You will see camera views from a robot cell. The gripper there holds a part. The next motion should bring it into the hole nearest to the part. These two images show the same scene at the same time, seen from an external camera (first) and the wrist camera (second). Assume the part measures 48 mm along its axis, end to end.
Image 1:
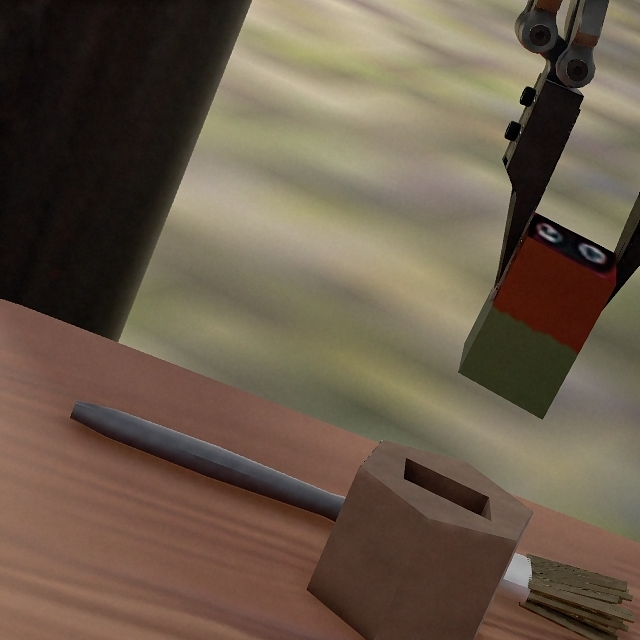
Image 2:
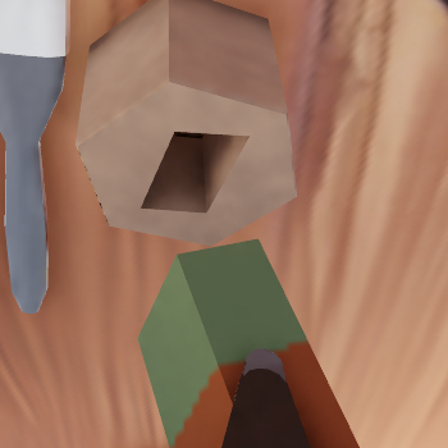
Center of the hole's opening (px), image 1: [448, 489]
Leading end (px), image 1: [503, 380]
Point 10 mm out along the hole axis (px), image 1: [461, 458]
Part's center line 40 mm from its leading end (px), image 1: [561, 268]
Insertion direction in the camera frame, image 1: [-0.37, 0.88, 0.30]
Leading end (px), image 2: [196, 289]
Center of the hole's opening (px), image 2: [193, 173]
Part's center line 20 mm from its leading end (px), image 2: [228, 377]
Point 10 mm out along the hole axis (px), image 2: [194, 203]
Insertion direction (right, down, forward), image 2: [-0.12, -0.68, 0.72]
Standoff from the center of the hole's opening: 35 mm
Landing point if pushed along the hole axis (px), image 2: [191, 167]
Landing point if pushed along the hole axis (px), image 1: [454, 490]
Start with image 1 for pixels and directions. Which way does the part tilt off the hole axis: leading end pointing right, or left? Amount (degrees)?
Left, 2.9°
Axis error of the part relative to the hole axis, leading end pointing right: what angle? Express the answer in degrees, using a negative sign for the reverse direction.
-2.9
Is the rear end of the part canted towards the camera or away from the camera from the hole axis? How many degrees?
Towards, 14.8°
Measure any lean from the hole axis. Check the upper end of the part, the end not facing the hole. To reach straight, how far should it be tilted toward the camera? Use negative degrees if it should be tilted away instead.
-14.8°
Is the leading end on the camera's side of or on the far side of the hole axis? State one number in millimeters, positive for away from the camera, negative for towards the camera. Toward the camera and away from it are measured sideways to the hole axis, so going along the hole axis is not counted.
1
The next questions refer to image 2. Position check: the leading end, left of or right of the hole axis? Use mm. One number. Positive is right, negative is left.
0
